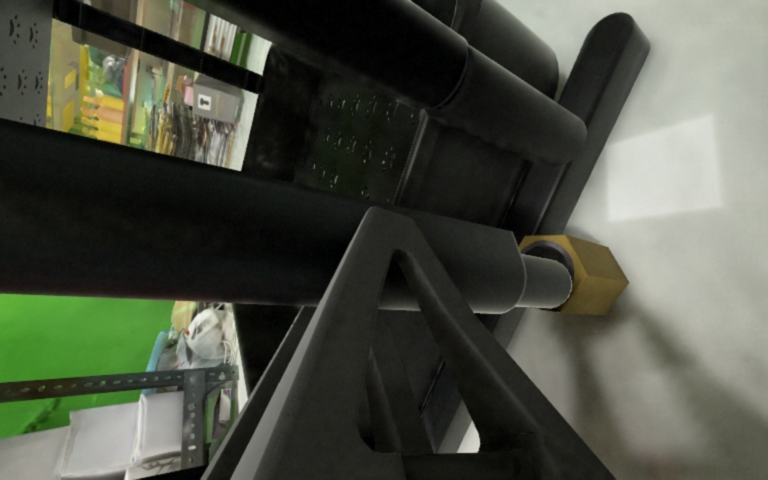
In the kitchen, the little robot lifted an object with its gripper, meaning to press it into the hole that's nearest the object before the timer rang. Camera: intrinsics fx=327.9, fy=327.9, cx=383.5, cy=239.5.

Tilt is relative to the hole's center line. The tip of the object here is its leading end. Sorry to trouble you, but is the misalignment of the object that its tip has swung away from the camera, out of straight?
No
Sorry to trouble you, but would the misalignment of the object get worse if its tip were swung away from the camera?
No
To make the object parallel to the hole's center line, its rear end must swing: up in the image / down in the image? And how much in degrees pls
up, 1°
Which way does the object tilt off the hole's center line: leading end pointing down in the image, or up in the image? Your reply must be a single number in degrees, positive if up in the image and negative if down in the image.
1
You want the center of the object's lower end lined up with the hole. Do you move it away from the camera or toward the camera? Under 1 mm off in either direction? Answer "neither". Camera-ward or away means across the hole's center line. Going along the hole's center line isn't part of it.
away
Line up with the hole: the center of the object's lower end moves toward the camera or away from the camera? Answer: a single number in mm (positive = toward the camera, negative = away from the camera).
-10
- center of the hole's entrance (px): (541, 271)
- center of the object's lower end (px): (548, 283)
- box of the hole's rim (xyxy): [517, 245, 568, 298]
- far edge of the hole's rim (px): (517, 268)
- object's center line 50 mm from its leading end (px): (465, 273)
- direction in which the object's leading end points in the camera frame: [0.86, 0.14, 0.48]
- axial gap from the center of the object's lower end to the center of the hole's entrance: 9 mm
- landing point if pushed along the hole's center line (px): (559, 285)
